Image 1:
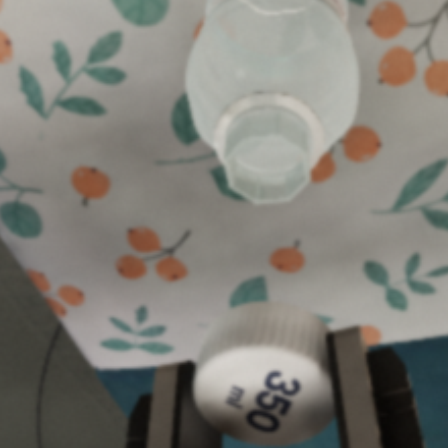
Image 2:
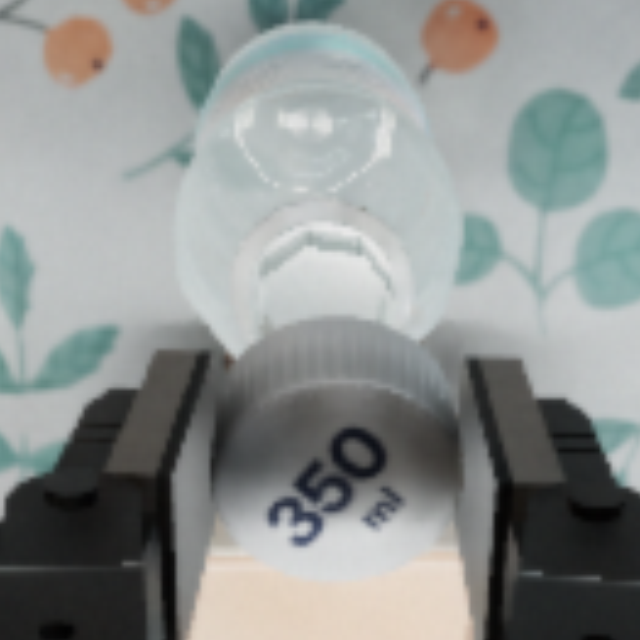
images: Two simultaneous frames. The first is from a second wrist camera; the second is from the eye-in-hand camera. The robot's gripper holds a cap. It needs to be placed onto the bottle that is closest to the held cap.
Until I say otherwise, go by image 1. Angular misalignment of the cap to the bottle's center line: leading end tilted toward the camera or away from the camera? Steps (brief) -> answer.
If it were straight, the cap would be seen about 52° from end-on
It's seen about 43° from end-on
Its back end leans 52 - 43 = 9° toward the camera, so its leading end points away from the camera
=> Away
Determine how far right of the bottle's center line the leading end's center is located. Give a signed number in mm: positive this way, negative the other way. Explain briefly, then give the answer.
Leading end at (270, 354), bottle at (267, 170)
Gap along the axis ≈ 56.8 mm
Pushed straight on, it lands at (275, 190)
Its miss has a component of 9.0 px right
Scale that way ≈ 3.64 px/mm
Offset = 9.0 / 3.64 = 2.5 mm
=> 2.5
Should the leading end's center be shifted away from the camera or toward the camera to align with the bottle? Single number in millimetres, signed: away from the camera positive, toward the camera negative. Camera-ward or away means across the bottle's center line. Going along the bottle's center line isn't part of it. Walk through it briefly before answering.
Image 1: leading end at (270, 354), bottle at (267, 170)
Image 2: leading end at (333, 419), bottle at (323, 317)
Let g be the gap along the axis, d the offset away from image 1's camera, and s the offset to the right in image 1
s ≈ 2.5 mm
In image 1 it looks 39.3 mm out along the axis: 0.6 g + 0.8 d - 0.01 s = 39.3
In image 2 it looks 12.5 mm out along the axis: 0.34 g - 0.86 d - 0.37 s = 12.5
Solving: g = 56.5 mm, d = 6.7 mm
=> -6.7
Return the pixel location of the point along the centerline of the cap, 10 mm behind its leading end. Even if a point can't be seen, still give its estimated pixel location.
(267, 386)
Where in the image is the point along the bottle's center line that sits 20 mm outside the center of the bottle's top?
(264, 218)
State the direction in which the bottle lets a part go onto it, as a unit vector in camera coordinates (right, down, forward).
[-0.04, -0.56, 0.83]
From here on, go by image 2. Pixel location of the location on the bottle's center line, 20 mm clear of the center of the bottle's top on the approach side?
(326, 362)
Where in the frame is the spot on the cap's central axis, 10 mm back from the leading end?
(336, 467)
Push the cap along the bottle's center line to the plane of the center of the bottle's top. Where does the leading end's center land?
(323, 275)
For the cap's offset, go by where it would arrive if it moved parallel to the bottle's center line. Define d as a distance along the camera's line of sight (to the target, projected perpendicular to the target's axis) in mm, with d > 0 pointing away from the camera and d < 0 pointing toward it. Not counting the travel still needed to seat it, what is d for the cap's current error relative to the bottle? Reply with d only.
-7.2
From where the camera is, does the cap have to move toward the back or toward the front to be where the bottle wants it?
back
